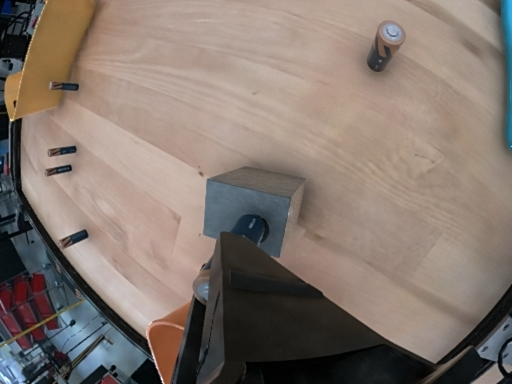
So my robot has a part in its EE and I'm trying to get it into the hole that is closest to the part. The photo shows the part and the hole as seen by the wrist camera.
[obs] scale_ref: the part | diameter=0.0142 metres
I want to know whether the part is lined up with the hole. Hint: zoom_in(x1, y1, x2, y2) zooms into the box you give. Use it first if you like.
zoom_in(210, 170, 310, 270)
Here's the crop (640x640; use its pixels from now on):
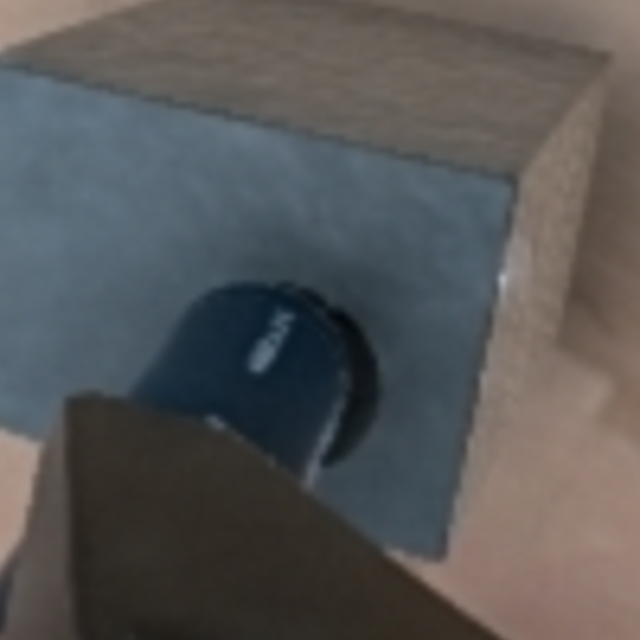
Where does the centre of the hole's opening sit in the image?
[283, 379]
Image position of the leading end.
[260, 364]
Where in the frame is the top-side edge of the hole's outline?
[282, 283]
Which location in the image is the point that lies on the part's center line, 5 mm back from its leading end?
[243, 394]
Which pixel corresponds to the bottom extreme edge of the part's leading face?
[262, 445]
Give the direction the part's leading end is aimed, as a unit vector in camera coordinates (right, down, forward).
[0.23, -0.30, 0.93]
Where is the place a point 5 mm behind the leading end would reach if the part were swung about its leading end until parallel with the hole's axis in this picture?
[236, 388]
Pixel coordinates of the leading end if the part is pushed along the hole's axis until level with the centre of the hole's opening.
[276, 347]
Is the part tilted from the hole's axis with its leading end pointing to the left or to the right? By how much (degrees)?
6.0° left
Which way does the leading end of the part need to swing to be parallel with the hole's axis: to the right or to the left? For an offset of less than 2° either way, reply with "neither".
right
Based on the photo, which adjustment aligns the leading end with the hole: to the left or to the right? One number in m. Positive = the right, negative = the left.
0.001
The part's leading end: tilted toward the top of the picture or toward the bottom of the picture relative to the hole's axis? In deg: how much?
4.4° up
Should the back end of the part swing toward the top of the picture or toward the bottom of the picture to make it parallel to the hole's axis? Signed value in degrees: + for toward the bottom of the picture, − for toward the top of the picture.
-4.4
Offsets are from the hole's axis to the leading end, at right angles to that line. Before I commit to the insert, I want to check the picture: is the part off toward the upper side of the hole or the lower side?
It's off toward the upper side in the picture.
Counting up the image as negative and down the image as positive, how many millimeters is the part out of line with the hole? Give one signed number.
-3 mm
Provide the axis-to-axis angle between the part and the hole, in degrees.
7.5
